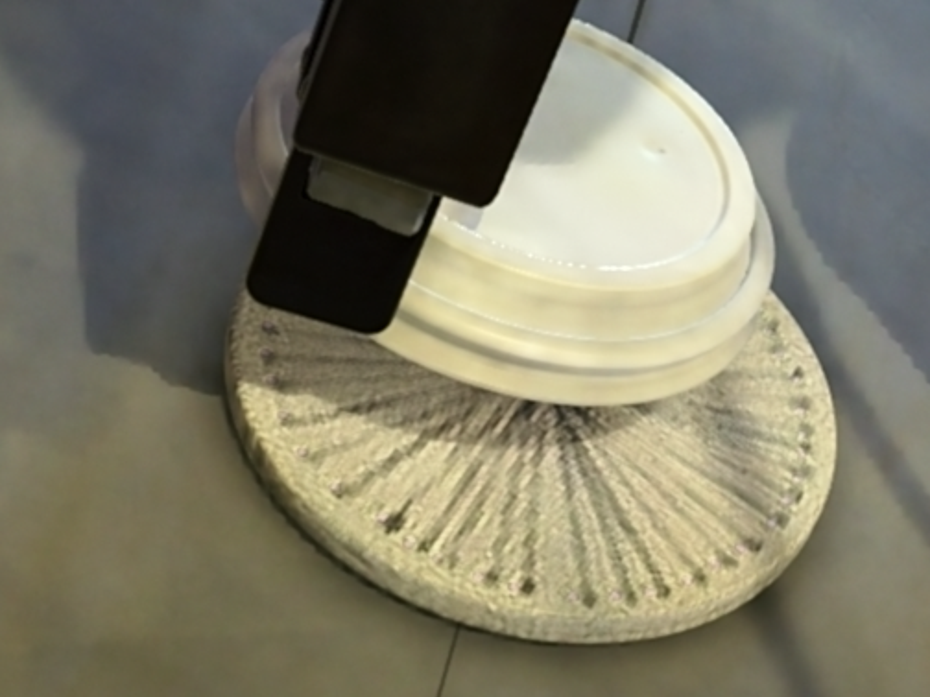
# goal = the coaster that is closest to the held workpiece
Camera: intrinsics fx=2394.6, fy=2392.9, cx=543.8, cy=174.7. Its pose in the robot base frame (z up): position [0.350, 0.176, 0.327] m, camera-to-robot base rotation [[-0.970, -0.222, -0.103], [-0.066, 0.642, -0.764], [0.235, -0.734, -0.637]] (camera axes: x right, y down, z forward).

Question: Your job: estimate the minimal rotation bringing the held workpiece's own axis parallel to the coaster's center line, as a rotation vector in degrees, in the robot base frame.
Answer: [-5, 5, 0]
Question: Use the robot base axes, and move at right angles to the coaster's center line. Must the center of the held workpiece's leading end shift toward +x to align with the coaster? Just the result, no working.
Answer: No
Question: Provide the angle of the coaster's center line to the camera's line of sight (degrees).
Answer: 46.0°
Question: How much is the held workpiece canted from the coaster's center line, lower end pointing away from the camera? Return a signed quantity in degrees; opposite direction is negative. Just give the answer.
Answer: -6.1
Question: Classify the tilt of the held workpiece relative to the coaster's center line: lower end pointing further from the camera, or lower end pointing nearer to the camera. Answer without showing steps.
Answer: Nearer
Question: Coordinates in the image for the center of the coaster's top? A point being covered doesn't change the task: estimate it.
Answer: (539, 366)
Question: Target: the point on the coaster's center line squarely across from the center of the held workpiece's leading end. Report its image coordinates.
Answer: (573, 268)
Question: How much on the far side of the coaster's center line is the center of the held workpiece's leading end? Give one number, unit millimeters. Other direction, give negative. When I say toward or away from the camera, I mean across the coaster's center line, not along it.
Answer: 8.3
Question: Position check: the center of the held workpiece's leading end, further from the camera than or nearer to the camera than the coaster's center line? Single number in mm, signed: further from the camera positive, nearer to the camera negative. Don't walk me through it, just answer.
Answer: 8.3
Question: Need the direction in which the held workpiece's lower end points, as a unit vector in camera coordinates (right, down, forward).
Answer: [-0.33, 0.77, 0.55]
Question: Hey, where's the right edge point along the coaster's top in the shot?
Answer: (837, 463)
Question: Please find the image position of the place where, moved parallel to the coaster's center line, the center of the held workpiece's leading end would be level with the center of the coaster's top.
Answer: (473, 309)
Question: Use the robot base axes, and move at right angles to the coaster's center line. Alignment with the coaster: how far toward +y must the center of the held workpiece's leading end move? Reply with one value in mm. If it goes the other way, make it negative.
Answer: 10.1
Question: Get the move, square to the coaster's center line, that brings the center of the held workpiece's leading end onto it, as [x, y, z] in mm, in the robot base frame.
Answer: [-12.3, 10.1, 0.0]
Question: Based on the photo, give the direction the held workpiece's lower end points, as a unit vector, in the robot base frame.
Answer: [0.09, 0.09, -0.99]
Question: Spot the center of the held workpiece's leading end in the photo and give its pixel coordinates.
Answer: (503, 210)
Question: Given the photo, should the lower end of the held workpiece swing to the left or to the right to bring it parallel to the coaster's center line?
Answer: Right
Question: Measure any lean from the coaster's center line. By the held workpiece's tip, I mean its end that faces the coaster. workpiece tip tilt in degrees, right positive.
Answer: -4.5
